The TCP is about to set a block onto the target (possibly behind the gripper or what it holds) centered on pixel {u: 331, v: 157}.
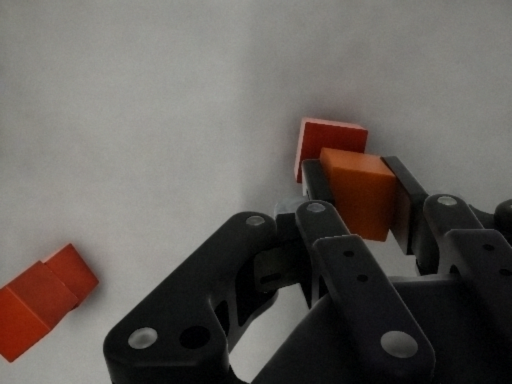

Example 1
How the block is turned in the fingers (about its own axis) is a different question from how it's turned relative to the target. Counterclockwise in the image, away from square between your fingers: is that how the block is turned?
No
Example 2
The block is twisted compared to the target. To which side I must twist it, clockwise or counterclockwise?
Counterclockwise
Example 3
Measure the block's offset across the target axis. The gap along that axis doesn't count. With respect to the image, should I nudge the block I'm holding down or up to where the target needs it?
up
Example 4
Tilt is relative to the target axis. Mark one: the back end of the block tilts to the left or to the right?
right
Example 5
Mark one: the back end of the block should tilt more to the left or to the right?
left
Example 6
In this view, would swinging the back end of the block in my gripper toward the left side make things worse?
No
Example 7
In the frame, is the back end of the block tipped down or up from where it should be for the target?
down
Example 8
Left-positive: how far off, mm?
-5.6 mm
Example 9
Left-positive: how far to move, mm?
5.6 mm
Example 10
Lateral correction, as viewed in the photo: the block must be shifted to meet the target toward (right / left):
Left
